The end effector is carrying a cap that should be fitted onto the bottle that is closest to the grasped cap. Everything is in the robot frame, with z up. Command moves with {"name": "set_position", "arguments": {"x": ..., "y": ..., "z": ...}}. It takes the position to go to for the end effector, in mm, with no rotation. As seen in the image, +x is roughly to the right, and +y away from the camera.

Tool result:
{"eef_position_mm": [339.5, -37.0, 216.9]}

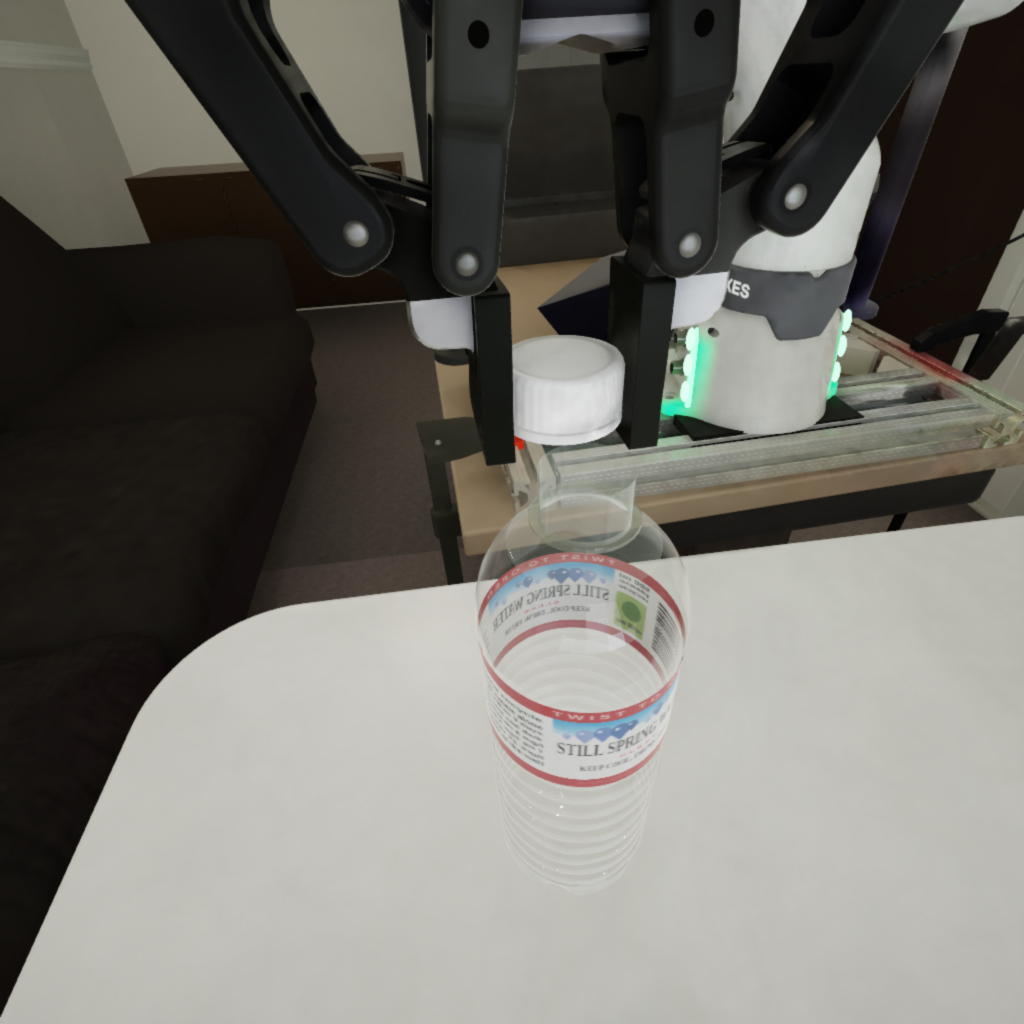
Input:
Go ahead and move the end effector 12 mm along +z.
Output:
{"name": "set_position", "arguments": {"x": 339.5, "y": -37.0, "z": 228.9}}
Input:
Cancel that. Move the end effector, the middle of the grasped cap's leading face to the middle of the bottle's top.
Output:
{"name": "set_position", "arguments": {"x": 345.7, "y": -41.2, "z": 190.5}}
